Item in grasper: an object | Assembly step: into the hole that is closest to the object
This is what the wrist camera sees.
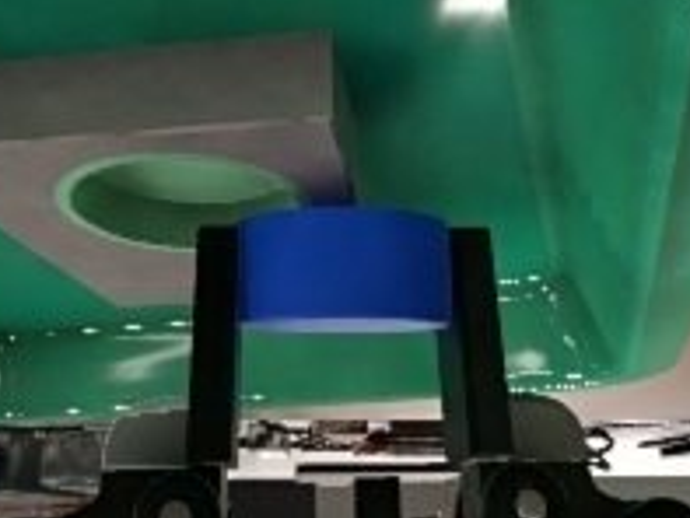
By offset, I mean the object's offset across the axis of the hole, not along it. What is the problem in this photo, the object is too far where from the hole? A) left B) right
B
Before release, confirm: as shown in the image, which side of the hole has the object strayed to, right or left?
Right
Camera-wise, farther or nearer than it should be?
Nearer
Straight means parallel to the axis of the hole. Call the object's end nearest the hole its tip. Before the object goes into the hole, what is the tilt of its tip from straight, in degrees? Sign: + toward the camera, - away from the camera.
+10°
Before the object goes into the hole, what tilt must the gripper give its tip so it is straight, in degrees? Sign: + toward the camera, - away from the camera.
-10°
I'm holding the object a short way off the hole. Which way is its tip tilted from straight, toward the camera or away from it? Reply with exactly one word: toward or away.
toward
